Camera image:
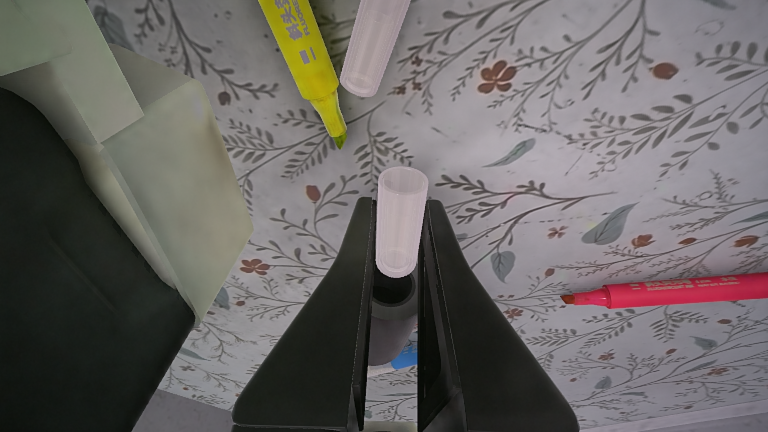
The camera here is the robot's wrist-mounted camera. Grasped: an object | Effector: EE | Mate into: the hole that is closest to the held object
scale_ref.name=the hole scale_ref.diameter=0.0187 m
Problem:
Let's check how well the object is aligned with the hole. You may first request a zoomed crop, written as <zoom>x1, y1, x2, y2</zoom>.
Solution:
<zoom>280, 160, 460, 340</zoom>
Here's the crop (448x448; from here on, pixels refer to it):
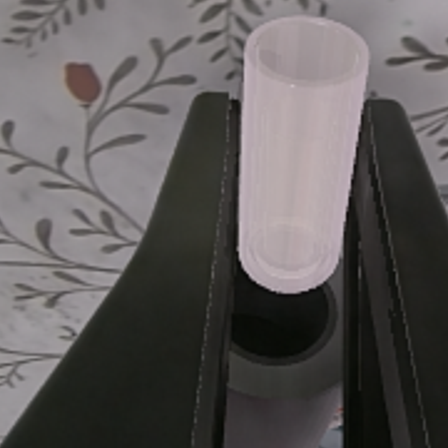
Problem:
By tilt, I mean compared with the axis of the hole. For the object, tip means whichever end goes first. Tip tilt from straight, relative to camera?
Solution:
3.4° toward the camera.
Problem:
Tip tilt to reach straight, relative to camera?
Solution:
3.4° away from the camera.
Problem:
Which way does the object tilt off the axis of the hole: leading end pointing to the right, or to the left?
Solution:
right
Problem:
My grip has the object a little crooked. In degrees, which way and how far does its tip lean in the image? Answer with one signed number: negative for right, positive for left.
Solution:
-9.7°
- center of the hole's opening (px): (269, 304)
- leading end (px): (288, 255)
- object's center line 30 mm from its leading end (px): (303, 91)
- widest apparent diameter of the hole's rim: 121 px
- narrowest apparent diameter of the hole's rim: 99 px
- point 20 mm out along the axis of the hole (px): (298, 224)
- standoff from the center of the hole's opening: 12.5 mm
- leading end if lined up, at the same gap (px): (287, 256)
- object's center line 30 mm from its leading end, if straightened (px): (339, 111)
